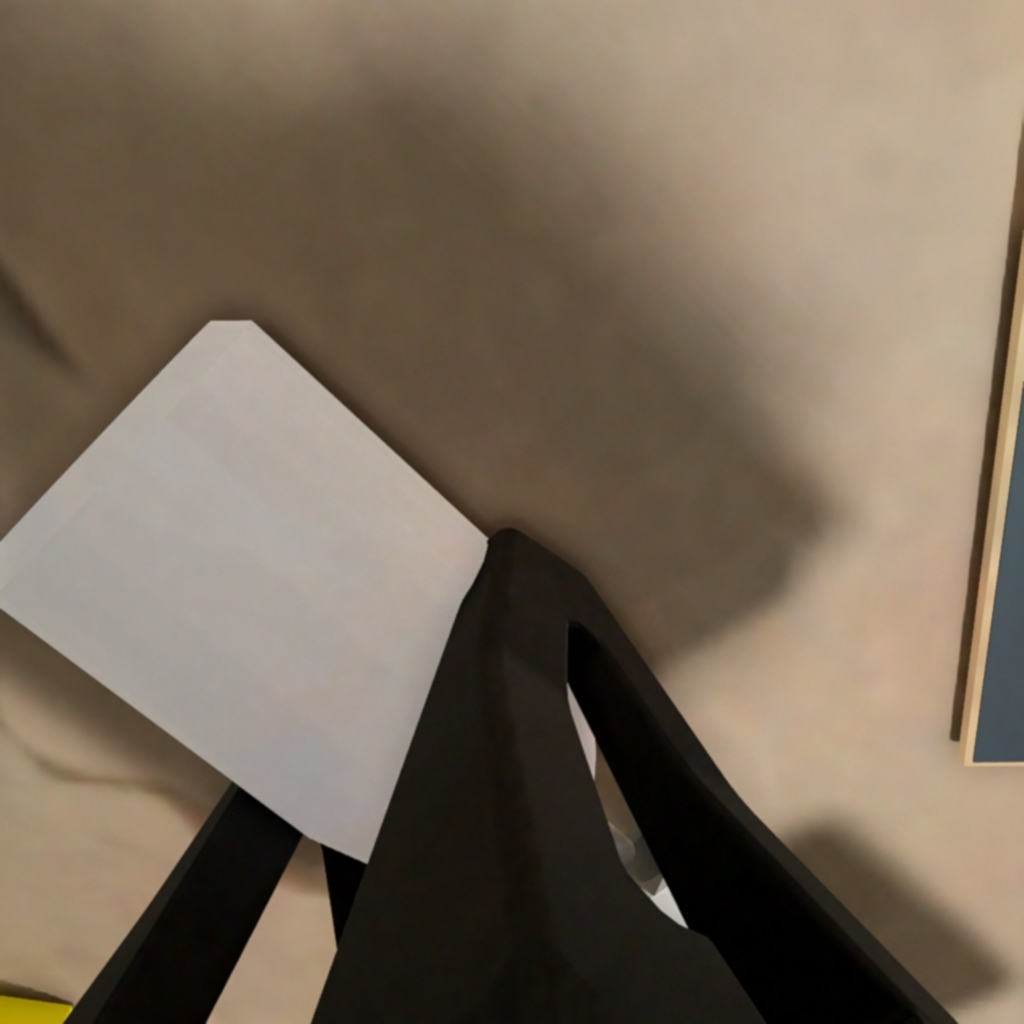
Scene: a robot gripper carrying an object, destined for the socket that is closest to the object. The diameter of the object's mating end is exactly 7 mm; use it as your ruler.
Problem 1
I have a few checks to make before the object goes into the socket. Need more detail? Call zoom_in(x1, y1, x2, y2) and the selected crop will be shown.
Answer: zoom_in(520, 790, 710, 980)
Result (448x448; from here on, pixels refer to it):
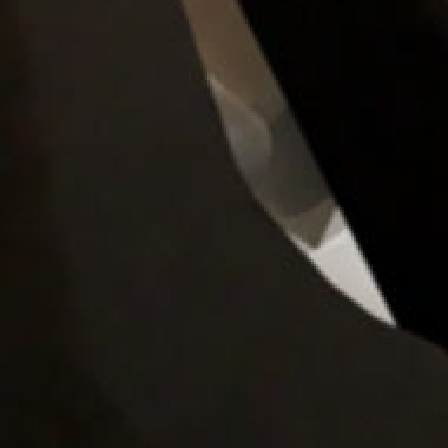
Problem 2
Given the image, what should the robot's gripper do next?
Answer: Move the object 4.0 mm up in the image and 4.3 mm closer to the camera. Then slide it straight in.
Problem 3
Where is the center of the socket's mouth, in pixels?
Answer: [309, 147]
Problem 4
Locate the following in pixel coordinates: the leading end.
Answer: [222, 171]
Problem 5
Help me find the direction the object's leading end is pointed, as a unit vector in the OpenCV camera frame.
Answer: [0.69, 0.65, 0.30]
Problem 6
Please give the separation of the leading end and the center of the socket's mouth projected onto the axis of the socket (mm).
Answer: 0.5 mm
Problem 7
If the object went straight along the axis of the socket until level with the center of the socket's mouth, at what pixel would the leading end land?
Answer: [228, 176]
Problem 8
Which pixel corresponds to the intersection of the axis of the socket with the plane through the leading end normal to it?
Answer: [303, 141]
